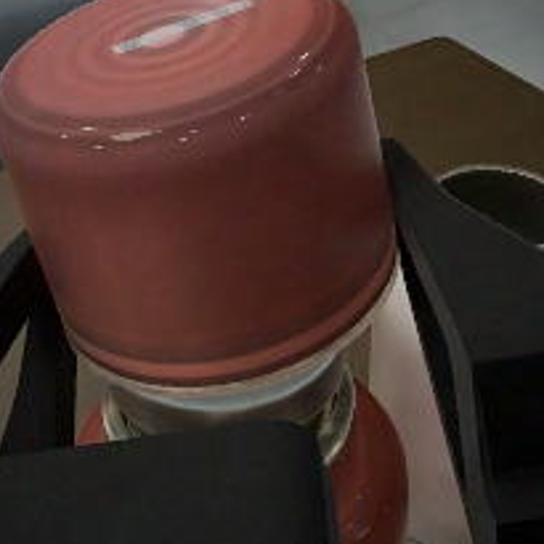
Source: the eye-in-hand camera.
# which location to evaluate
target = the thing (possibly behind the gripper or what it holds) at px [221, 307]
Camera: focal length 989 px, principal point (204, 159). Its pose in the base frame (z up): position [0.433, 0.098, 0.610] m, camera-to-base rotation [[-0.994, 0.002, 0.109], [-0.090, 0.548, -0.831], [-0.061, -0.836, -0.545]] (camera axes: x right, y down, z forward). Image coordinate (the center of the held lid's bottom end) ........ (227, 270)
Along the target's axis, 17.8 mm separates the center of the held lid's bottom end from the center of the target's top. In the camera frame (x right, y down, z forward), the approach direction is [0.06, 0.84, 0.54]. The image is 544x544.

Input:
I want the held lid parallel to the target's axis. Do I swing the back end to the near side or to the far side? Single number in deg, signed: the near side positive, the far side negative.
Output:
+1
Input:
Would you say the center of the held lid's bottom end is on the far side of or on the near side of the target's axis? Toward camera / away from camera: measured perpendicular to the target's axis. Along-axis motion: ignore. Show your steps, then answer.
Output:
Lower end at (227, 270), target at (221, 307)
Gap along the axis ≈ 17.8 mm
Pushed straight on, it lands at (232, 340)
Its miss has a component of 33.4 px to the near side
Scale that way ≈ 3.42 px/mm
Offset = 33.4 / 3.42 = 9.8 mm
Final answer: near side
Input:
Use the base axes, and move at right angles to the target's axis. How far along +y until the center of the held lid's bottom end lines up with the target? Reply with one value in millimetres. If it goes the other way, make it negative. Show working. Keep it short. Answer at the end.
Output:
Move right ≈ -1.8 mm, along [-0.99, -0.12, 0.00]
Move to the far side ≈ 9.8 mm, along [0.12, -0.99, 0.00]
y: -1.8 × -0.12 + 9.8 × -0.99 = -9.5 mm
Final answer: -9.5
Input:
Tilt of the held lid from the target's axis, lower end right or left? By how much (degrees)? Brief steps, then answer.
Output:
Lower end at (227, 270)
30 mm back along its center line: (190, 135)
If it were straight, that would be at (219, 133)
The difference has a component of 28.8 px left
At about 5.87 px/mm, that's 28.8 / 5.87 = 4.9 mm
Its back end leans asin(4.9 / 30) = 9° that way, so its lower end points right
Final answer: right, 9°
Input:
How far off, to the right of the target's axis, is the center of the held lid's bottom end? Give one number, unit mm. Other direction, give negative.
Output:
+1.8
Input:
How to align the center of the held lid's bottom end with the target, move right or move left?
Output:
left
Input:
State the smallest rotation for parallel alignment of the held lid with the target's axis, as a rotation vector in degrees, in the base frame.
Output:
[0, -9, 0]
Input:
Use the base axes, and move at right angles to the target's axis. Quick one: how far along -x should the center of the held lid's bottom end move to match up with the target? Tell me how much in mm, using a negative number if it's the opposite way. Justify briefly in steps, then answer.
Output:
Move right ≈ -1.8 mm, along [-0.99, -0.12, 0.00]
Move to the far side ≈ 9.8 mm, along [0.12, -0.99, 0.00]
x: -1.8 × -0.99 + 9.8 × 0.12 = 3.0 mm
Final answer: -3.0
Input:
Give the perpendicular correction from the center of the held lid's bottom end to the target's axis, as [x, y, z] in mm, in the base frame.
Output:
[2.9, -9.5, 0.0]
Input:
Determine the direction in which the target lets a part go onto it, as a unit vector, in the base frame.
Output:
[0.00, 0.00, -1.00]
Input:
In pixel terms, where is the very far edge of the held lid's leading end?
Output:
(221, 177)
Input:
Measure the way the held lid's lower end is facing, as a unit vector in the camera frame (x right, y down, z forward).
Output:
[0.22, 0.83, 0.52]
